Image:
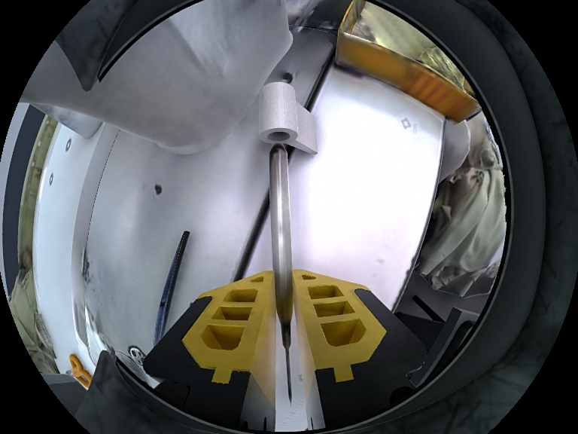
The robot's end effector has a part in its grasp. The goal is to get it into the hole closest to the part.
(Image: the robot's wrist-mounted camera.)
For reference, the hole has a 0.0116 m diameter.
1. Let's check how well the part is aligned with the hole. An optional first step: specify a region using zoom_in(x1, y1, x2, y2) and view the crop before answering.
zoom_in(220, 110, 320, 210)
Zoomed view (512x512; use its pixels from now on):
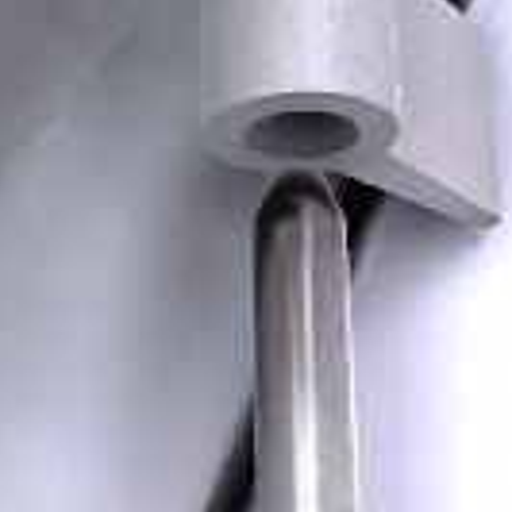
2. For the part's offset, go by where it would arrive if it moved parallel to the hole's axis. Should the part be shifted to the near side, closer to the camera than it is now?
Yes
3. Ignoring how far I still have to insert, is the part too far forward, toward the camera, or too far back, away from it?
It's too far back.
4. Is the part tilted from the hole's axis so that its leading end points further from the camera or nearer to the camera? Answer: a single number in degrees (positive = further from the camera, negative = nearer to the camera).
+5
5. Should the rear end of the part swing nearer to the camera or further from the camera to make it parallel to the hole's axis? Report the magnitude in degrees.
5° further
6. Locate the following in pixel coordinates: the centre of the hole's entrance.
(301, 135)
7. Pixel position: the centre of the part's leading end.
(296, 181)
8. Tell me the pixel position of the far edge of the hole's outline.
(302, 159)
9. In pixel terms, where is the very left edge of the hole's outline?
(242, 138)
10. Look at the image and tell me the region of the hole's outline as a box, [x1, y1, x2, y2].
[243, 110, 359, 159]
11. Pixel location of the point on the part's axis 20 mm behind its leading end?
(303, 365)
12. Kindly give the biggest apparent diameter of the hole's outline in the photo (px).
116
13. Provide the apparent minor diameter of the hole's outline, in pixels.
49
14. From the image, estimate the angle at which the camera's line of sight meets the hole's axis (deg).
65
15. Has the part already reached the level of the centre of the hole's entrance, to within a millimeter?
No
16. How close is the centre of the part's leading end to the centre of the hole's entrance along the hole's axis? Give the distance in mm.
3.2 mm
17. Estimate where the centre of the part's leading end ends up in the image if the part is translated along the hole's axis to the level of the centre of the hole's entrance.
(295, 153)
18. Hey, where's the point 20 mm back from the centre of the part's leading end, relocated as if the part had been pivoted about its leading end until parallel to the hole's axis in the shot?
(303, 369)
